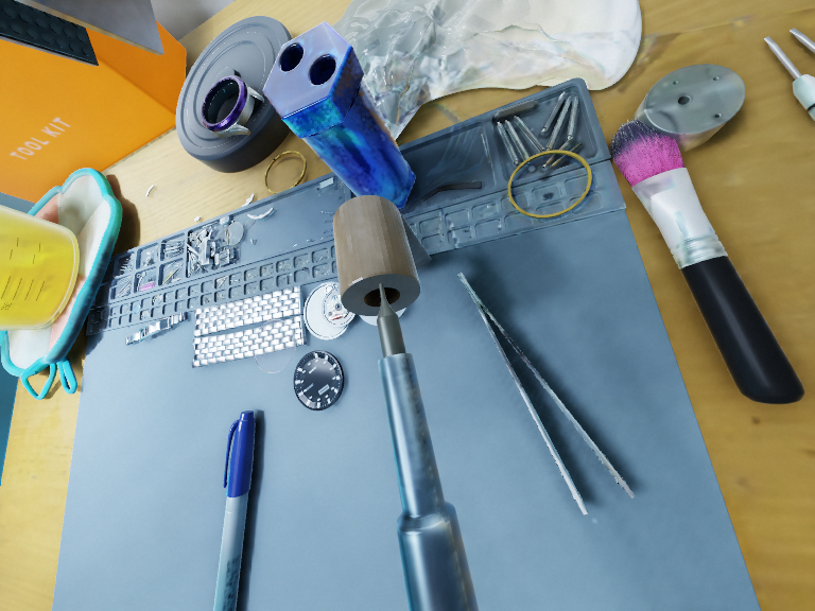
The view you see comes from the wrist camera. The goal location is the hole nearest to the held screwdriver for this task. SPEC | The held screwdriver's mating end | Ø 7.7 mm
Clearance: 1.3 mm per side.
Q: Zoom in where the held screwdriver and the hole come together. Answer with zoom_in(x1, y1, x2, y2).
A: zoom_in(240, 200, 500, 460)
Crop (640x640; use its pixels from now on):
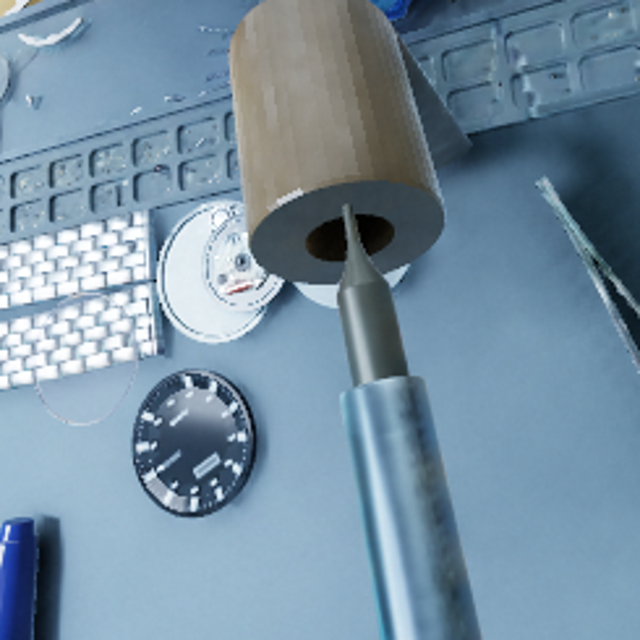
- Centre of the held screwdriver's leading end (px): (347, 206)
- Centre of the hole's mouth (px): (350, 239)
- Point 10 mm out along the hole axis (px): (365, 318)
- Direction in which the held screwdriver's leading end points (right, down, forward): [-0.21, -0.91, 0.36]
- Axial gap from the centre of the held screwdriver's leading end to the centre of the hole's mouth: 2 mm
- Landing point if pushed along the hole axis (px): (344, 192)
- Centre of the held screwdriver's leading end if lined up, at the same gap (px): (353, 252)
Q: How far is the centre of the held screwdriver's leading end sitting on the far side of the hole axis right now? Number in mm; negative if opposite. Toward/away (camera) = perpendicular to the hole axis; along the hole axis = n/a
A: -10
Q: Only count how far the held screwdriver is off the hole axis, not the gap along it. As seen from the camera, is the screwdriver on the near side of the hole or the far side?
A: near
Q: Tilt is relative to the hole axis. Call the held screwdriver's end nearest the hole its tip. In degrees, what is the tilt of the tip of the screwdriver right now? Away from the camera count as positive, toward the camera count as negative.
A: -6°
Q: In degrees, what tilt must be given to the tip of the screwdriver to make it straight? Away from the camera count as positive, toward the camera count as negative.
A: +6°
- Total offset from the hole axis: 10 mm
